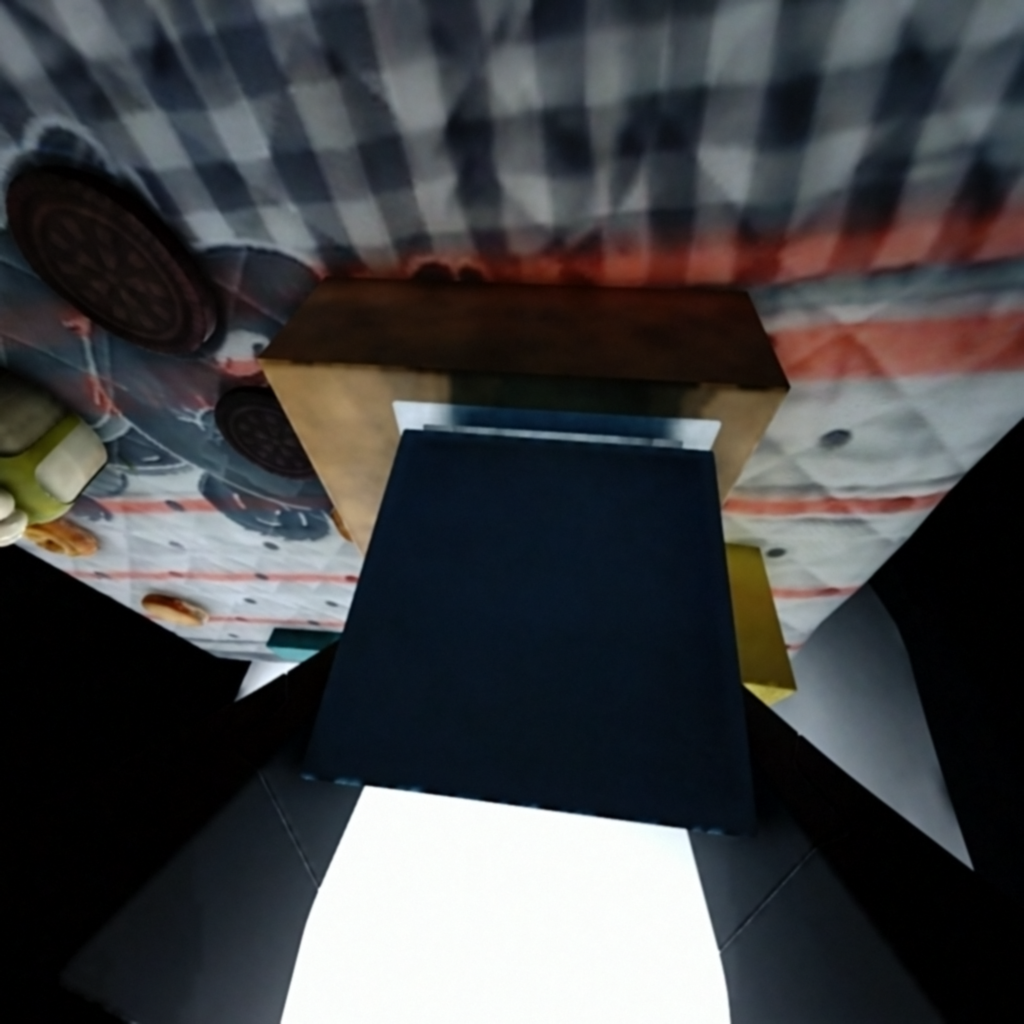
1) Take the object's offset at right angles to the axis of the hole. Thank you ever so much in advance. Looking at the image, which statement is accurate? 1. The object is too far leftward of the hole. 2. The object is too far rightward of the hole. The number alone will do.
2
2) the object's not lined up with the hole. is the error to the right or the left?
to the right
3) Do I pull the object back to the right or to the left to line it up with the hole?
left
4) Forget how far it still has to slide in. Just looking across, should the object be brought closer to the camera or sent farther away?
farther away
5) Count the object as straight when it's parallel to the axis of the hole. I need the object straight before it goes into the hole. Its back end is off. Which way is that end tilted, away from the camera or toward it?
Away from the camera.
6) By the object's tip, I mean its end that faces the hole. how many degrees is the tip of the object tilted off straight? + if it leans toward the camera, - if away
+10°
